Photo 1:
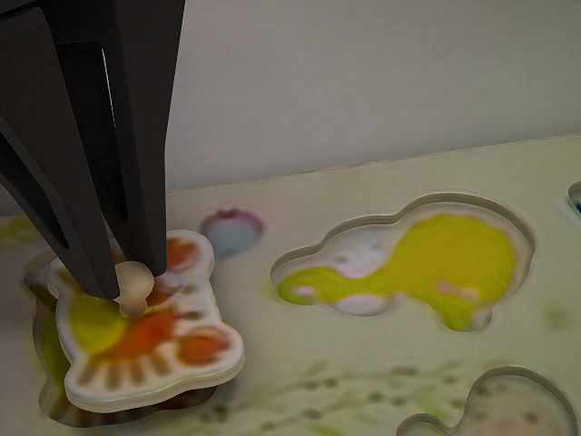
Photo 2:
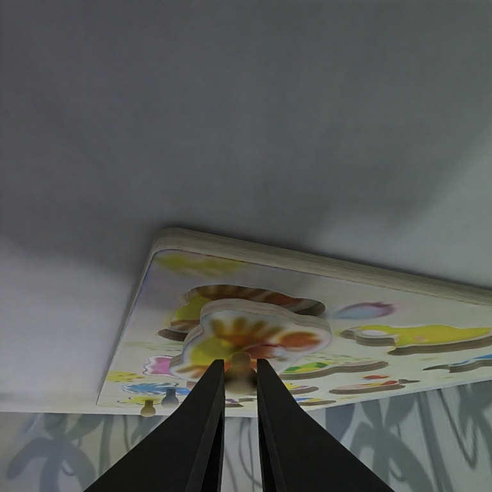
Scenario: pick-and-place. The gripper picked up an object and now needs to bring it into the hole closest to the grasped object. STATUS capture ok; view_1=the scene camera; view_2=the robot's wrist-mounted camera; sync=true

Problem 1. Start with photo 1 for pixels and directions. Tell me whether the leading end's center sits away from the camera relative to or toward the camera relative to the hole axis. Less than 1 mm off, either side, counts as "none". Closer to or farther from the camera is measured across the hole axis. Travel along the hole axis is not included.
toward
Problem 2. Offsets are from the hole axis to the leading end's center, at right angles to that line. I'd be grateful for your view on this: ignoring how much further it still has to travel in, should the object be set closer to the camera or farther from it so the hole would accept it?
farther
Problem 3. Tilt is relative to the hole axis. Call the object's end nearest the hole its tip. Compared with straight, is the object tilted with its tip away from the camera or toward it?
It's tilted with its tip toward the camera.
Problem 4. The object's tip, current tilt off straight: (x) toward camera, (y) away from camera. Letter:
x
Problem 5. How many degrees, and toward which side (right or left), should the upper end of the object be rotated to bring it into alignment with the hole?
5.8° to the right
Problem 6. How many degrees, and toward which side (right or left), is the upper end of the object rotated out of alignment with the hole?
5.8° to the left
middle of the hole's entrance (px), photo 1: (119,325)
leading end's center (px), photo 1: (143,320)
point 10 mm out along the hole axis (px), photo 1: (118,299)
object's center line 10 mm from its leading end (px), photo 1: (138,290)
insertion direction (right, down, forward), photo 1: [-0.05, 0.68, 0.74]
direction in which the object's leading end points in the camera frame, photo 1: [0.07, 0.77, 0.63]
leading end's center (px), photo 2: (244,347)
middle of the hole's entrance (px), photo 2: (235,322)
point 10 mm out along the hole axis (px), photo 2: (235,352)
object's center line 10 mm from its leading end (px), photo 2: (244,376)
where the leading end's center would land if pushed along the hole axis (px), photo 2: (244,328)
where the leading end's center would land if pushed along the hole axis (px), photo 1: (143,336)
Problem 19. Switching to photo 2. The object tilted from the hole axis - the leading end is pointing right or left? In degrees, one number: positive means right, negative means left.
0.6
